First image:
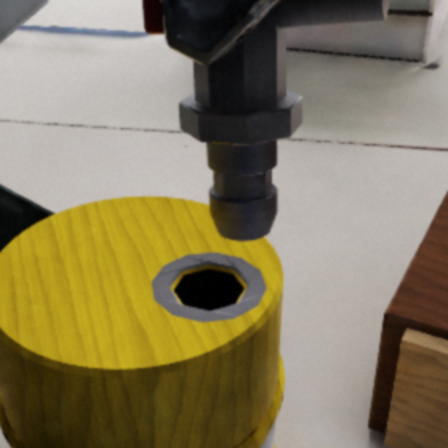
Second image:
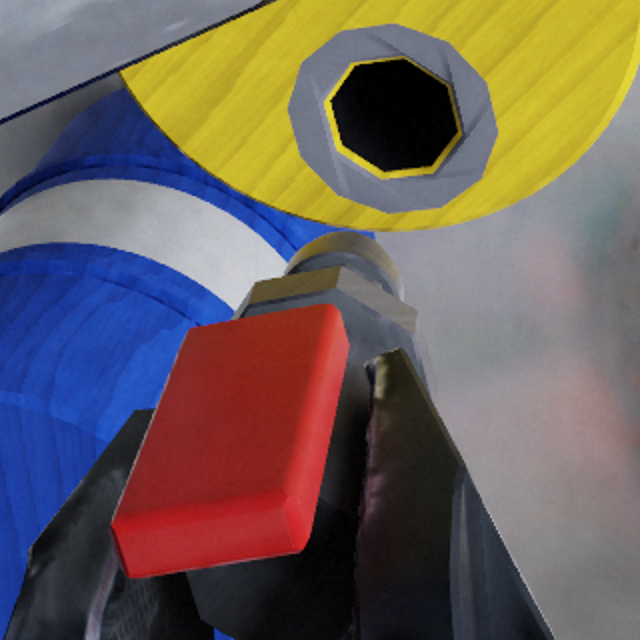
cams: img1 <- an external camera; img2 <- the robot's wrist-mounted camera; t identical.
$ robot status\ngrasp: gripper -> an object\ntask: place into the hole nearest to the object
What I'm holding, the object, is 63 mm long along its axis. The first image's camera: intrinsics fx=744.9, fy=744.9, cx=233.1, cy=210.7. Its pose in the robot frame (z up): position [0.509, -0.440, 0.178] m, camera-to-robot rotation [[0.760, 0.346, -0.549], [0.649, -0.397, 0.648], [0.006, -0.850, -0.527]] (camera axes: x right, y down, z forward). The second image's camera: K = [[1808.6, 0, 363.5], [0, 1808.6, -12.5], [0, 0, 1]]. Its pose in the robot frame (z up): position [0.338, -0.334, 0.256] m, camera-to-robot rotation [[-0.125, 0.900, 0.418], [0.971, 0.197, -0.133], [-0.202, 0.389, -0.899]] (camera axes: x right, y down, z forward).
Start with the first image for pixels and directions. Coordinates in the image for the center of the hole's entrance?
[209, 285]

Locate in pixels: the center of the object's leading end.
[244, 230]

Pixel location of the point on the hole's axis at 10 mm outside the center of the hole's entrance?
[208, 242]

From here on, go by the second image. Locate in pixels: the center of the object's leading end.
[346, 273]

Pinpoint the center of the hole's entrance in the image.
[392, 120]

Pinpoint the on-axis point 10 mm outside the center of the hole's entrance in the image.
[373, 165]

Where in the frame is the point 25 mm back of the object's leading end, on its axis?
[317, 400]

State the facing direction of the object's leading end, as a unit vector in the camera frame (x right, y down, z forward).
[0.09, -0.29, 0.95]

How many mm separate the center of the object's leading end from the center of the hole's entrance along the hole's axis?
17 mm

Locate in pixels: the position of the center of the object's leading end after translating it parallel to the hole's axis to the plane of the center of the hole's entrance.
[379, 191]

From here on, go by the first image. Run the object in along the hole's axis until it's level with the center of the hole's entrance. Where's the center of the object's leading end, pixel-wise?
[242, 304]

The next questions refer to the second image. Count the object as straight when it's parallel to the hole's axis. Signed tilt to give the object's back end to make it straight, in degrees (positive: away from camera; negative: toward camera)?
+8.3°

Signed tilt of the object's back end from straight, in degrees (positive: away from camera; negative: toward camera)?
-8.3°

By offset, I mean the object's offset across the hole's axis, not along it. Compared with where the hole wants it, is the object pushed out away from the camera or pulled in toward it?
Pushed out

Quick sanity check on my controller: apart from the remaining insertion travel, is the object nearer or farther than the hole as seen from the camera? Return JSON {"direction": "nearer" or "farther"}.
{"direction": "farther"}

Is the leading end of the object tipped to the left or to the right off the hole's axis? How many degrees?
3.9 degrees left

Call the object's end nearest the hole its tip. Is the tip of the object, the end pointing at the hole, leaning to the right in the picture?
No

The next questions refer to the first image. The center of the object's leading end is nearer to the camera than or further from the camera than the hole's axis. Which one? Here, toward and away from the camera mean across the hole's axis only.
nearer

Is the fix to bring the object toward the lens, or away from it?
Away from the lens, 6 mm.

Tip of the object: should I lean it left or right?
Left.

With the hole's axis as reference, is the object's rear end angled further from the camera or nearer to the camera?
further

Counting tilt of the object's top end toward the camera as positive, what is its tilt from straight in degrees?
-8.9°
